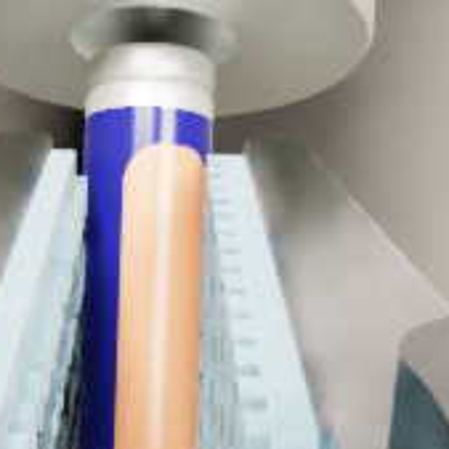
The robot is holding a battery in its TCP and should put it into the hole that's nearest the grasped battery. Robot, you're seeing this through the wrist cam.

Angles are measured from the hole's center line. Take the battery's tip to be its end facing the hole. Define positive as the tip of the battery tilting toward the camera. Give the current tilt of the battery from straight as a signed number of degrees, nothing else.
4.9
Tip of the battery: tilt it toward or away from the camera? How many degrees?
Away, 4.9°
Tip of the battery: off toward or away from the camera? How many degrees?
Toward, 4.9°
